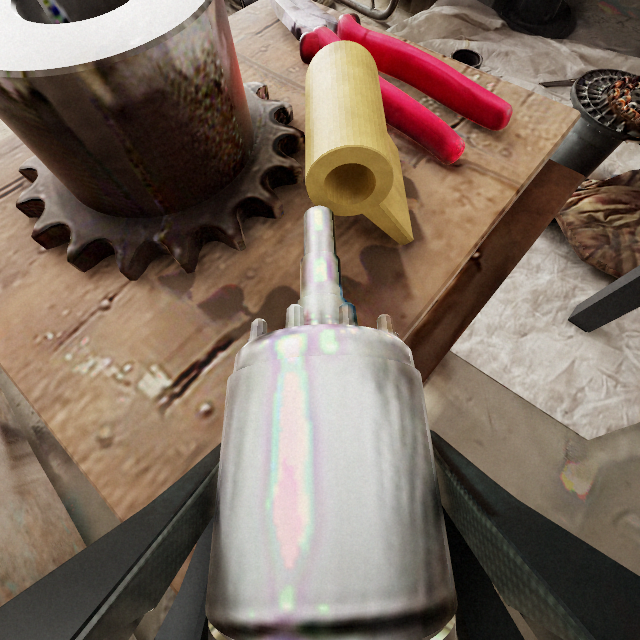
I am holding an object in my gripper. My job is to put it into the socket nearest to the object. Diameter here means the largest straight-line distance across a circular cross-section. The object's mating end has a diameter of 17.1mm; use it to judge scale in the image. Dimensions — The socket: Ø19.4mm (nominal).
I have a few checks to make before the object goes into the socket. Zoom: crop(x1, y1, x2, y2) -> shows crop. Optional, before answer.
crop(190, 120, 470, 400)
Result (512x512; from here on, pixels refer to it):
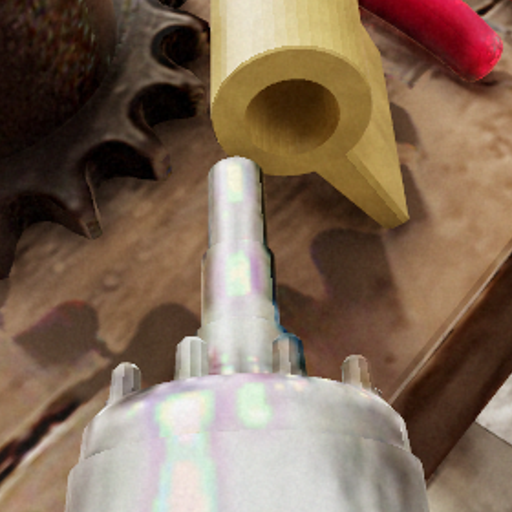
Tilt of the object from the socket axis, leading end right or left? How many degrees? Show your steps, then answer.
Leading end at (235, 174)
50 mm back along its center line: (243, 405)
If it were straight, that would be at (241, 406)
The difference has a component of 2.0 px right
At about 5.97 px/mm, that's 2.0 / 5.97 = 0.3 mm
Its back end leans asin(0.3 / 50) = 0° that way
So: 0°
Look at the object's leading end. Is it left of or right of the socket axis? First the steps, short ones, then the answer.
Leading end at (235, 174), socket at (291, 120)
Gap along the axis ≈ 9.8 mm
Pushed straight in, it lands at (235, 138)
Its miss has a component of 57.3 px left
Scale that way ≈ 4.86 px/mm
Offset = 57.3 / 4.86 = 11.8 mm
So: Left
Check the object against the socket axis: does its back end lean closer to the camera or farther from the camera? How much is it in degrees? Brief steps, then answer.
If it were straight, the object would be seen about 48° from end-on
It's seen about 47° from end-on
Its back end leans 48 - 47 = 1° closer to the camera, so its leading end points farther from the camera
So: Closer, 1°
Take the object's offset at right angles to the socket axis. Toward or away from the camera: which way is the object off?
Away from the camera
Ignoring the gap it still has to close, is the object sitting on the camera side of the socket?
No
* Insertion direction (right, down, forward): [-0.02, -0.91, 0.41]
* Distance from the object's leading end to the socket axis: 12.3 mm
